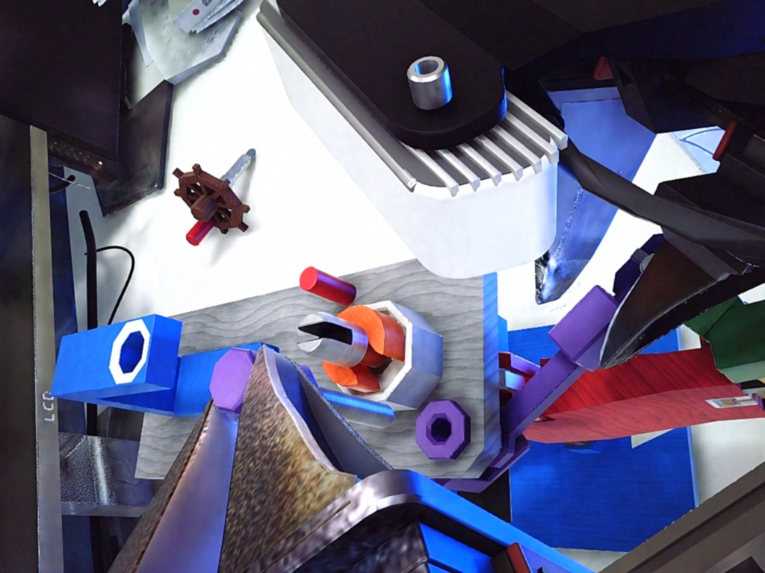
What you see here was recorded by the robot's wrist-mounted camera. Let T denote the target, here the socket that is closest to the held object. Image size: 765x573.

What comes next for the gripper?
Swing the held object's rear end 4° farther from the camera, pivoting on its leading end. Move the held object 2.3 mm closer to the camera. Then guide it straight in.

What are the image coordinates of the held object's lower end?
(389, 417)

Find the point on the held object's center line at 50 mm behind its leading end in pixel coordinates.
(271, 388)

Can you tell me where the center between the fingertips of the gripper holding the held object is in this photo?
(253, 375)

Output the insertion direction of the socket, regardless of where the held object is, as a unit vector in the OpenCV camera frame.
[0.61, 0.28, 0.74]

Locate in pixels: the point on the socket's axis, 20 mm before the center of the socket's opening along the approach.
(401, 420)

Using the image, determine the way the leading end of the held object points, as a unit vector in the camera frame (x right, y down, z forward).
[0.56, 0.29, 0.78]

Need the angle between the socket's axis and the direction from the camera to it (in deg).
34°

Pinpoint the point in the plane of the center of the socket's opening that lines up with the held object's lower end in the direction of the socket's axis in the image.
(433, 427)
